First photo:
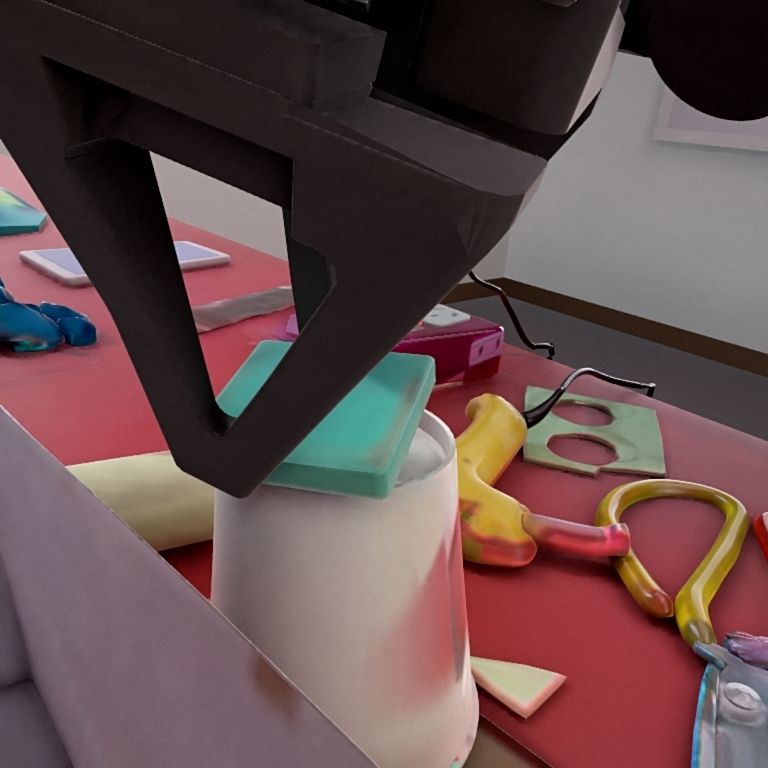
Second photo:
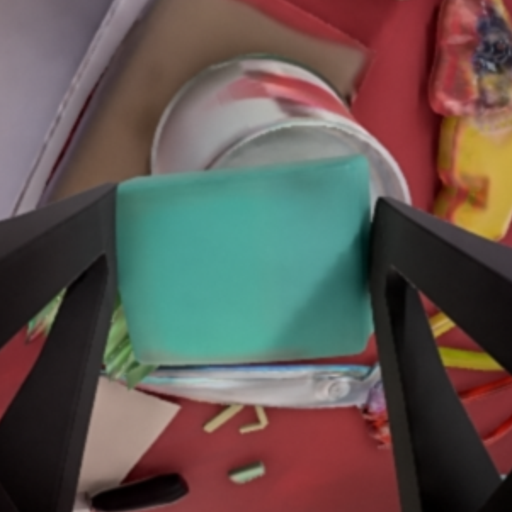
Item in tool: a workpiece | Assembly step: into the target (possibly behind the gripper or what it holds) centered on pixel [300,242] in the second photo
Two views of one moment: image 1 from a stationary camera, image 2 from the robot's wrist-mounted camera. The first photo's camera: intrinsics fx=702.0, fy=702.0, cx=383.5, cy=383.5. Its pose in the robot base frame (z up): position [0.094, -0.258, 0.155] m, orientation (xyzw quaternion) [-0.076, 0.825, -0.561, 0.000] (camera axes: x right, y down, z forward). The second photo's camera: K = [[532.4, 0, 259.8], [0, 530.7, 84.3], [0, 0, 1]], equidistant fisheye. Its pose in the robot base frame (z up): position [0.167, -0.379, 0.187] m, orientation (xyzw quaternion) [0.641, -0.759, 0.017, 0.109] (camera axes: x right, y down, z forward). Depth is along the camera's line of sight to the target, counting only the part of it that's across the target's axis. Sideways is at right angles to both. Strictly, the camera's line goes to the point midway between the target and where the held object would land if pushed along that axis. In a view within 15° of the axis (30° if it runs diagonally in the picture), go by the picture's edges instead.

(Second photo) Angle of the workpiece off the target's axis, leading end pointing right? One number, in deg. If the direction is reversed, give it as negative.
8
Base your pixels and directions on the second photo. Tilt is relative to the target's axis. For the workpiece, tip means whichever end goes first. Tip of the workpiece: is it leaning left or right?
Right.
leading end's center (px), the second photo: (256, 262)
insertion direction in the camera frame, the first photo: [-0.08, 0.92, 0.37]
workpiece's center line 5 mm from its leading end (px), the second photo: (256, 273)
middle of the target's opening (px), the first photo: (339, 430)
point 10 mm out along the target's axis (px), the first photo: (341, 390)
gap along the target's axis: 7 mm
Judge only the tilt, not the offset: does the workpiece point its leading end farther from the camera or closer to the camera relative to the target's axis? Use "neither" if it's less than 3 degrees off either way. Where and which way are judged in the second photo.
farther
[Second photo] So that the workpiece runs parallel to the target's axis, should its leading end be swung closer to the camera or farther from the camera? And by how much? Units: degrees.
5 degrees closer
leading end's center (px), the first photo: (325, 422)
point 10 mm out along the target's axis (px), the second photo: (314, 262)
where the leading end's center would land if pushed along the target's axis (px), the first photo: (324, 451)
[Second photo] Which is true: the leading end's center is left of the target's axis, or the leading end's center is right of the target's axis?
left
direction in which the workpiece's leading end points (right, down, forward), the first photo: [-0.02, 0.86, 0.51]
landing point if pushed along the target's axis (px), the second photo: (250, 249)
